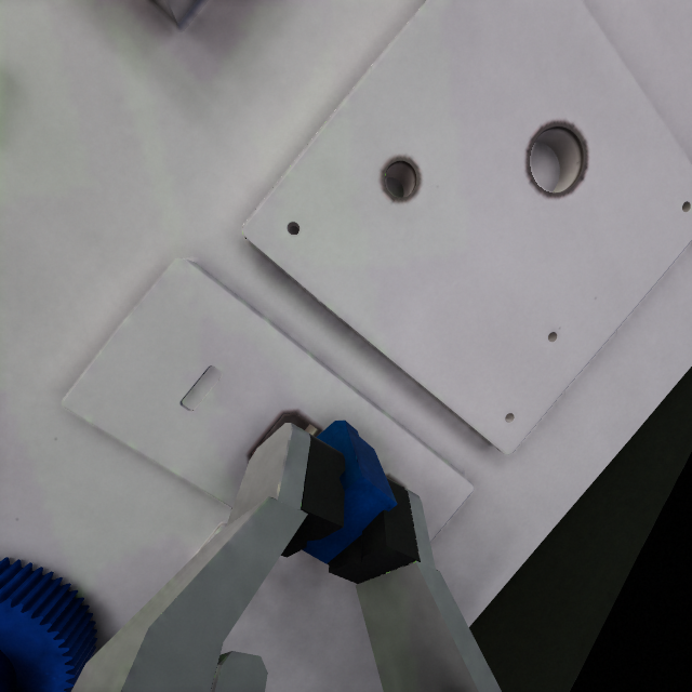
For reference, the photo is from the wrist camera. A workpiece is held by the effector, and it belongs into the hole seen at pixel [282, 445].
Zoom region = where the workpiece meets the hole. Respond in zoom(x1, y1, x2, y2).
zoom(190, 320, 440, 570)
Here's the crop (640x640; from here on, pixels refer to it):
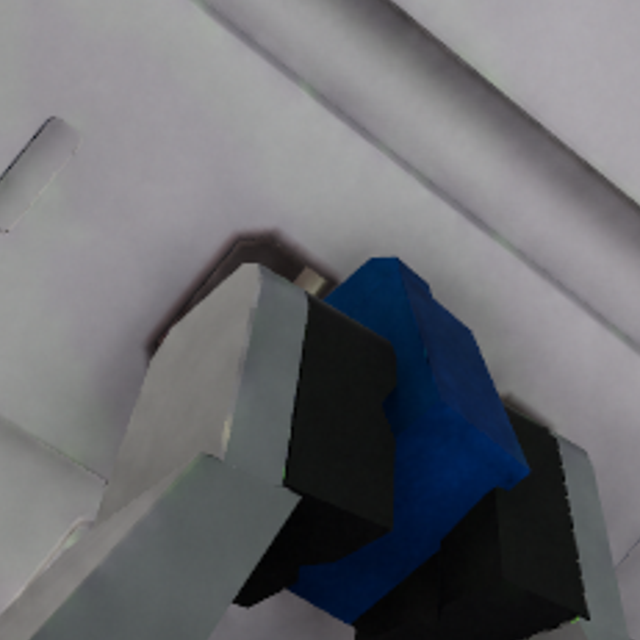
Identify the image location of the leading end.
(353, 312)
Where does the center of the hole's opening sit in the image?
(236, 320)
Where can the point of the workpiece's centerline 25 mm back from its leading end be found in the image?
(392, 507)
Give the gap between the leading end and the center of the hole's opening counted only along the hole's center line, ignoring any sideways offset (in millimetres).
4 mm
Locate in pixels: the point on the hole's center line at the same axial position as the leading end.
(234, 336)
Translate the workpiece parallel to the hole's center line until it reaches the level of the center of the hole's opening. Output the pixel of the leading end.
(350, 298)
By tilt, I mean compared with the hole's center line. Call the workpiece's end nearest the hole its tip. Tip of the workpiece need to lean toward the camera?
No
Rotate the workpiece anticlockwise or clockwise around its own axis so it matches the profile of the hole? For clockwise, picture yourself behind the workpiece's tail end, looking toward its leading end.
Anticlockwise
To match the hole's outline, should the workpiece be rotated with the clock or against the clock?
against
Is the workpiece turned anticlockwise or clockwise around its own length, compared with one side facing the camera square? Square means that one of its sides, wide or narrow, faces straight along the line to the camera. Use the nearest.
Anticlockwise
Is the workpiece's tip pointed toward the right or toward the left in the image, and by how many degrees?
Toward the left, 2°
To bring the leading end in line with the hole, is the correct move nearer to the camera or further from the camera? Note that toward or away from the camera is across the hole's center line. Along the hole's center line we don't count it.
Further
